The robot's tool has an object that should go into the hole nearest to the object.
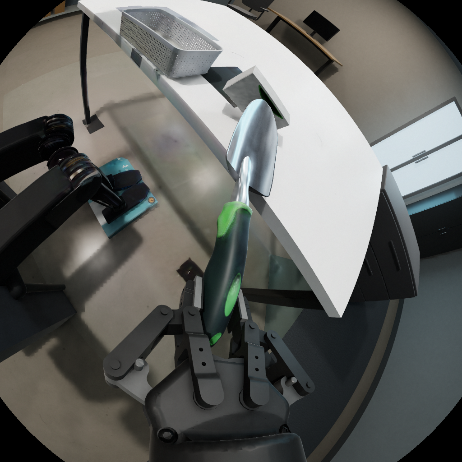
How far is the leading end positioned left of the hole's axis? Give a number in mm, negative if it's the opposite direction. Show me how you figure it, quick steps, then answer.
Leading end at x=267, y=104, hole at x=269, y=103
Gap along the axis ≈ 11.9 mm
Pushed straight in, it lands at x=268, y=100
Its miss has a component of 1.2 px left
Scale that way ≈ 0.72 px/mm
Offset = 1.2 / 0.72 = 1.7 mm
Final answer: 1.7
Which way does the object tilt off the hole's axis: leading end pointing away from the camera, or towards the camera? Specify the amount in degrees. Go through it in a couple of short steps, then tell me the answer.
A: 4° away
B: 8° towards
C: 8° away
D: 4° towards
If it were straight, the object would be seen about 30° from end-on
It's seen about 38° from end-on
Its rear end leans 38 - 30 = 8° away from the camera, so its leading end points towards the camera
Final answer: B
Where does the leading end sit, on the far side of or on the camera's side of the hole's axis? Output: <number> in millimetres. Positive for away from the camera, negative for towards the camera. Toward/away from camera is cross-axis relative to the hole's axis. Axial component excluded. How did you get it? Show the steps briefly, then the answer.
Leading end at x=267, y=104, hole at x=269, y=103
Gap along the axis ≈ 11.9 mm
Pushed straight in, it lands at x=268, y=100
Its miss has a component of 3.2 px towards the camera
Scale that way ≈ 0.58 px/mm
Offset = 3.2 / 0.58 = 5.5 mm
Final answer: -5.5
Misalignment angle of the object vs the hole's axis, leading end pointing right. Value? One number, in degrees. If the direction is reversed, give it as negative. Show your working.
Leading end at x=267, y=104
50 mm back along its center line: x=260, y=127
If it were straight, that would be at x=264, y=123
The difference has a component of 3.4 px left
At about 0.85 px/mm, that's 3.4 / 0.85 = 4.0 mm
Its rear end leans asin(4.0 / 50) = 5° that way, so its leading end points right
Final answer: 5
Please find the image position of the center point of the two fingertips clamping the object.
x=214, y=294
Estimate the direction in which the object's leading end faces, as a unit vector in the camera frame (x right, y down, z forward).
[0.28, -0.93, 0.24]
